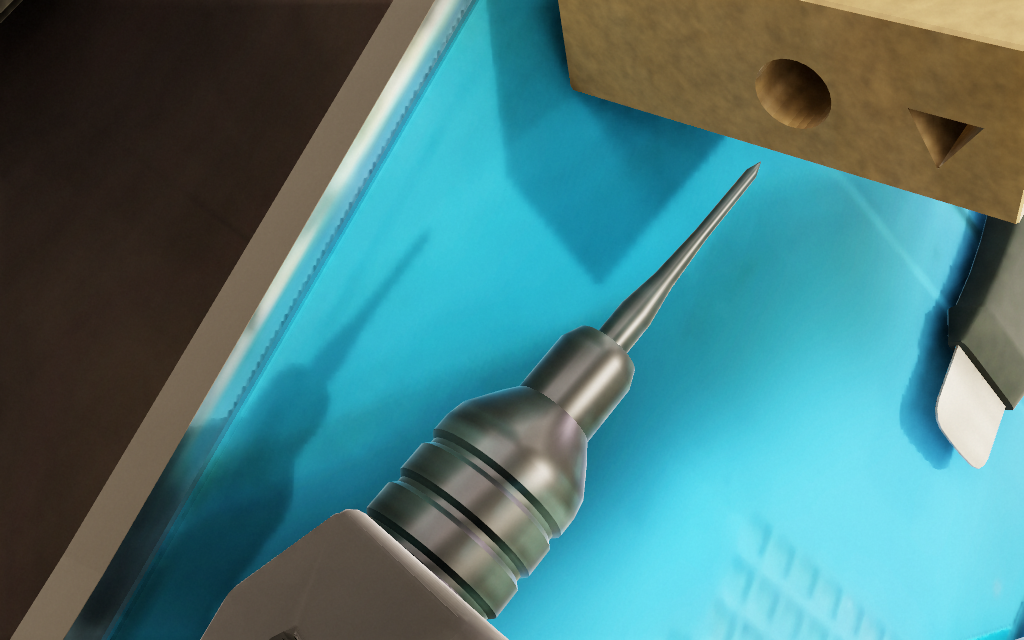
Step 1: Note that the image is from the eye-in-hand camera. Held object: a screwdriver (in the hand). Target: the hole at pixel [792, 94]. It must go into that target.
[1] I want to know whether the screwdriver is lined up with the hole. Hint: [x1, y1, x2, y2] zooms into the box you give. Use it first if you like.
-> [474, 0, 1024, 550]
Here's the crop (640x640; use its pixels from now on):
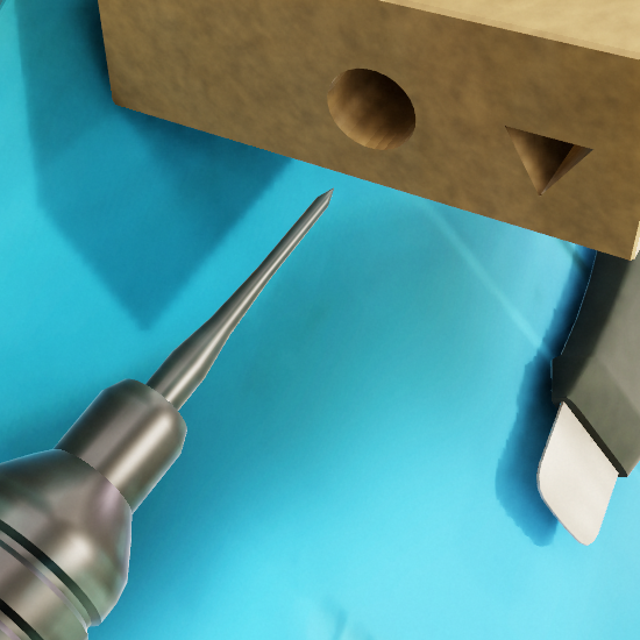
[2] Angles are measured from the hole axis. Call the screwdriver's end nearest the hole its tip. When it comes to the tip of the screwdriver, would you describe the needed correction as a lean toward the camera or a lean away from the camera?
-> Away
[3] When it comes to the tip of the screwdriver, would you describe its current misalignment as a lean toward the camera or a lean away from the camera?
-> Toward
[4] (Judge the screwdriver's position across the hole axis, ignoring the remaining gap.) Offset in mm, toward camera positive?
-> 9.2 mm
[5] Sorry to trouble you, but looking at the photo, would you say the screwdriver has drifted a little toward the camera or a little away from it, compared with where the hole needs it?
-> toward
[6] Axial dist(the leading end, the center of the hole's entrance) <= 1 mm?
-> no
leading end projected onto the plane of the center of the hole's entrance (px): (430, 66)
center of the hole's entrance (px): (370, 109)
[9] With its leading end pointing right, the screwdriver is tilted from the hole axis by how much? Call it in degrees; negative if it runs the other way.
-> 1
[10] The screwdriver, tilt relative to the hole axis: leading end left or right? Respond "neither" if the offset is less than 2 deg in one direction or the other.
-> neither
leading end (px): (333, 188)
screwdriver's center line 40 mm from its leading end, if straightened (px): (83, 501)
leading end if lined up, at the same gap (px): (275, 226)
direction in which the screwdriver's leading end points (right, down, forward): [0.62, -0.72, 0.31]
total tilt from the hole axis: 10 deg
